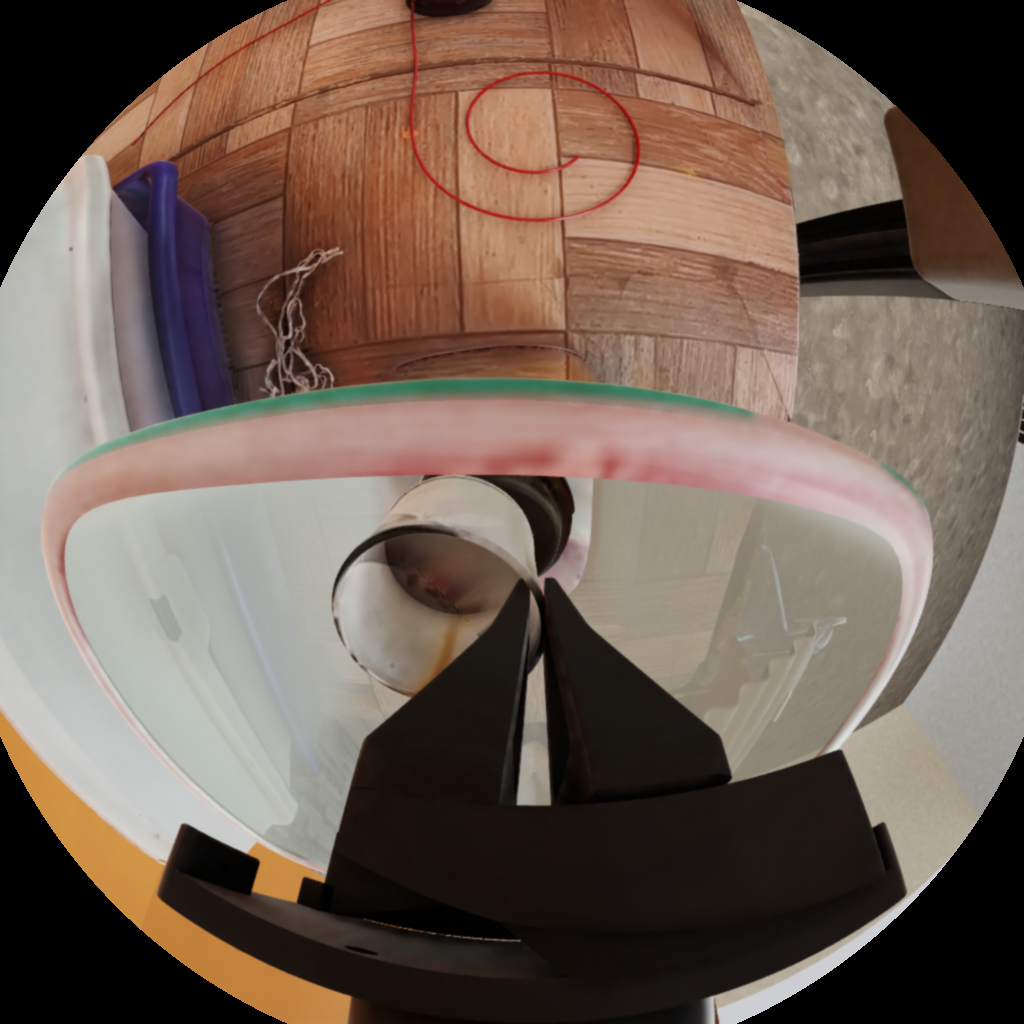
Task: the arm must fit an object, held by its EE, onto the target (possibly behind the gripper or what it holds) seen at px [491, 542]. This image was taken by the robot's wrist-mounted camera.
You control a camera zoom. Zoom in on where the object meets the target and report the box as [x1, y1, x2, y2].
[330, 490, 600, 760]
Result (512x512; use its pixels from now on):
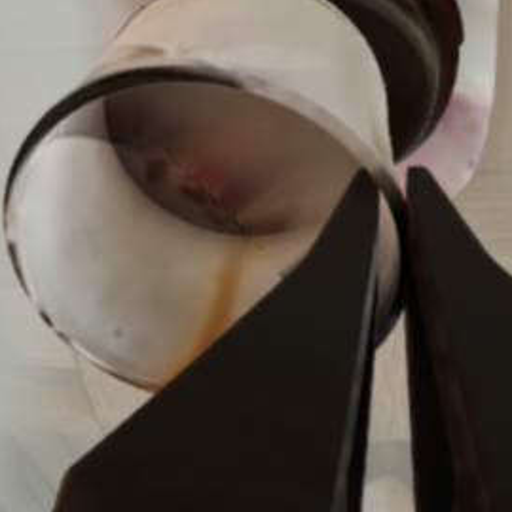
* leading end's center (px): (241, 113)
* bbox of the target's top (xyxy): [211, 10, 400, 177]
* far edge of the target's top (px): (294, 178)
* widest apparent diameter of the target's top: 190 px
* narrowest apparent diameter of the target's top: 167 px
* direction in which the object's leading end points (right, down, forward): [-0.02, -0.33, 0.94]
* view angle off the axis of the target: 29°
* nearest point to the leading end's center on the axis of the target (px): (304, 144)
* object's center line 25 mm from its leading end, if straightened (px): (227, 179)
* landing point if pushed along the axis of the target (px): (250, 70)
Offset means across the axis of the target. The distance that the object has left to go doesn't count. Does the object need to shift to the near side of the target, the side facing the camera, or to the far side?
far
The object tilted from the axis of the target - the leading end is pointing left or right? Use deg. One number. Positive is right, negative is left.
1
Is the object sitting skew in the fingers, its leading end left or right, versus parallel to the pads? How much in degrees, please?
left, 3°
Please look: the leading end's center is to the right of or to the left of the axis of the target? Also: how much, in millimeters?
left, 14.6 mm
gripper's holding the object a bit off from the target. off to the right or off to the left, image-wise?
to the left
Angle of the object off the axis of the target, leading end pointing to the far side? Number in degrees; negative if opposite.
5
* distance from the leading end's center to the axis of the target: 15.7 mm
